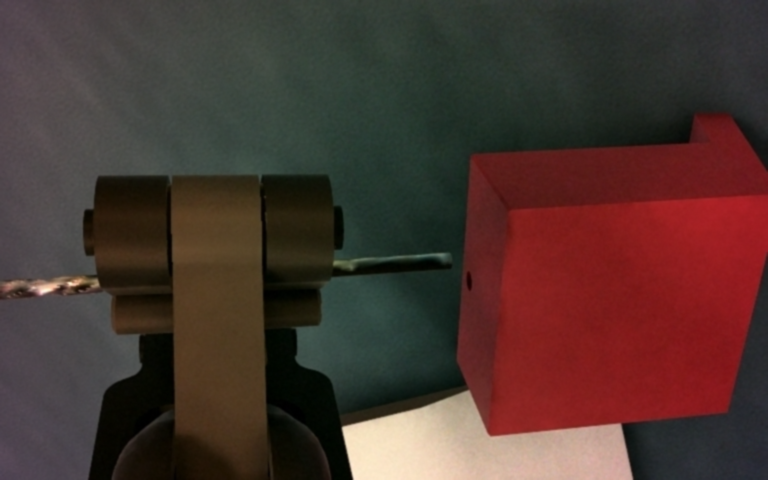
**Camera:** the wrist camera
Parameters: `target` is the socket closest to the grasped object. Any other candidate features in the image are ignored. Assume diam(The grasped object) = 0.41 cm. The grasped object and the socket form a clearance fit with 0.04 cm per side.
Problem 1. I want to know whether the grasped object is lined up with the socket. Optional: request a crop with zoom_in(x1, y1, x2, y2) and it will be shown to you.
zoom_in(320, 170, 490, 340)
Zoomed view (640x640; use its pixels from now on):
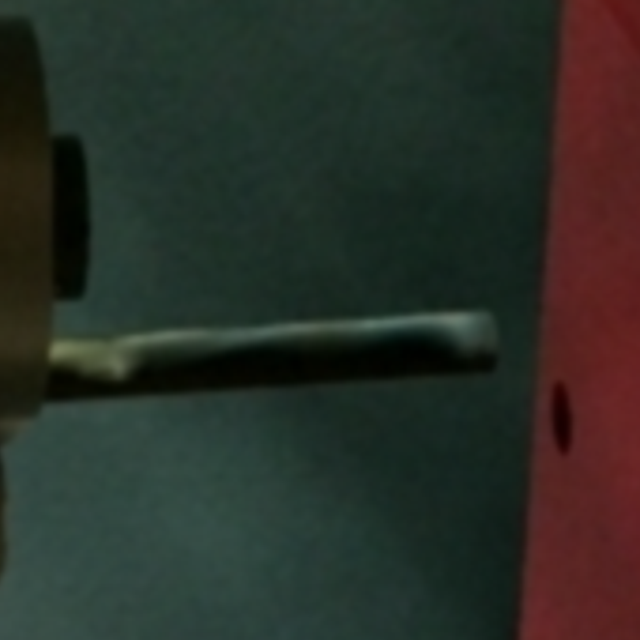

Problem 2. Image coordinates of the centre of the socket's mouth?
[561, 418]

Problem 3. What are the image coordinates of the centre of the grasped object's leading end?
[487, 342]

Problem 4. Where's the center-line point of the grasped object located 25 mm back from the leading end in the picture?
[104, 367]

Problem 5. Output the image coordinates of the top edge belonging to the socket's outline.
[558, 379]

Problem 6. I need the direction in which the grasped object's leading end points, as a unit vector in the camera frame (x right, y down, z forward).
[0.97, -0.06, 0.25]

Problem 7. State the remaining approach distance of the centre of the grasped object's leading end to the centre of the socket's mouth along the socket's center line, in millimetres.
4 mm

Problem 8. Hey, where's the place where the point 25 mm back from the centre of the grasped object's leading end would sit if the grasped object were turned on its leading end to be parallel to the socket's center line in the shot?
[98, 369]

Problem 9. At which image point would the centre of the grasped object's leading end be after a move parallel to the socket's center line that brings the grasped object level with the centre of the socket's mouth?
[545, 338]

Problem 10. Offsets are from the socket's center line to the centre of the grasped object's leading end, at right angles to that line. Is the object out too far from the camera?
Yes

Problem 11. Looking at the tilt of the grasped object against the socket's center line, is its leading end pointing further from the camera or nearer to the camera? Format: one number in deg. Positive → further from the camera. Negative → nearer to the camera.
5

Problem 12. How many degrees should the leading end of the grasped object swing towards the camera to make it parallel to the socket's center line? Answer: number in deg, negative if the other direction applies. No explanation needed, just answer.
5
